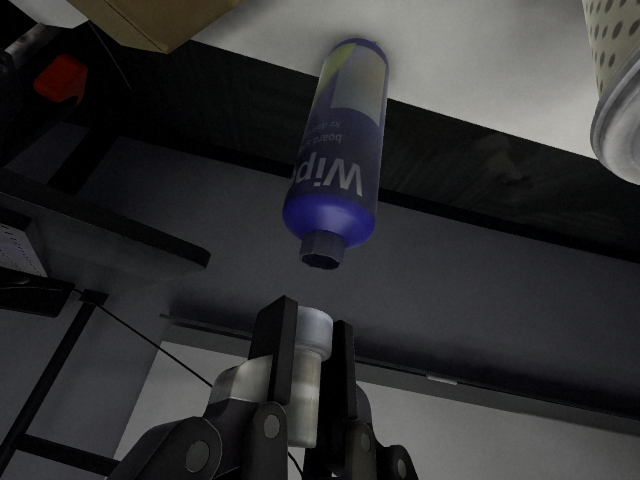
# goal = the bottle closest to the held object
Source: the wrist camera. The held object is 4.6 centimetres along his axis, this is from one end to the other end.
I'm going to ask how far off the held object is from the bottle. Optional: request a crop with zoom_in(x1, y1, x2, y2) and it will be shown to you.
zoom_in(150, 170, 460, 480)
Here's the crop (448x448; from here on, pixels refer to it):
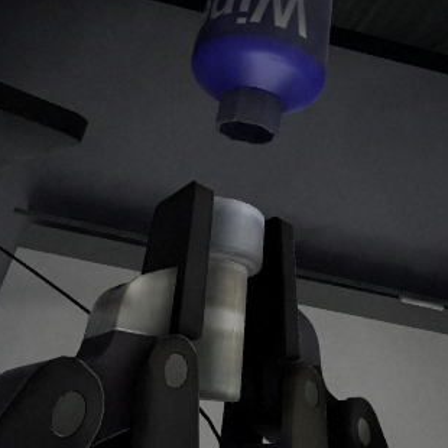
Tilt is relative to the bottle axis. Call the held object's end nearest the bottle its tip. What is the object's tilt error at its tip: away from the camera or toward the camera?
The tip is off by 16° away from the camera.
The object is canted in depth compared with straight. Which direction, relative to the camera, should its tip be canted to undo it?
Toward the camera
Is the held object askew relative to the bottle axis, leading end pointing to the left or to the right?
left
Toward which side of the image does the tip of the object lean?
Left
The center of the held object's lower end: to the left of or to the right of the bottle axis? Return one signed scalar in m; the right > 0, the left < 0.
-0.003
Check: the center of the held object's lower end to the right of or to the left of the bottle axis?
left
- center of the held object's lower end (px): (219, 217)
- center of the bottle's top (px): (245, 133)
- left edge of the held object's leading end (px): (174, 211)
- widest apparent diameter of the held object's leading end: 90 px
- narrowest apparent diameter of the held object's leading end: 37 px
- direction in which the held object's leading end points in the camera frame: [0.06, -0.75, 0.65]
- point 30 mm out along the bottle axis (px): (228, 220)
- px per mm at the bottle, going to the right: 2.9
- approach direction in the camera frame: [0.18, -0.89, 0.43]
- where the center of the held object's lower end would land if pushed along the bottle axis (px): (236, 133)
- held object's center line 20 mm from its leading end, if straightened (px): (205, 285)
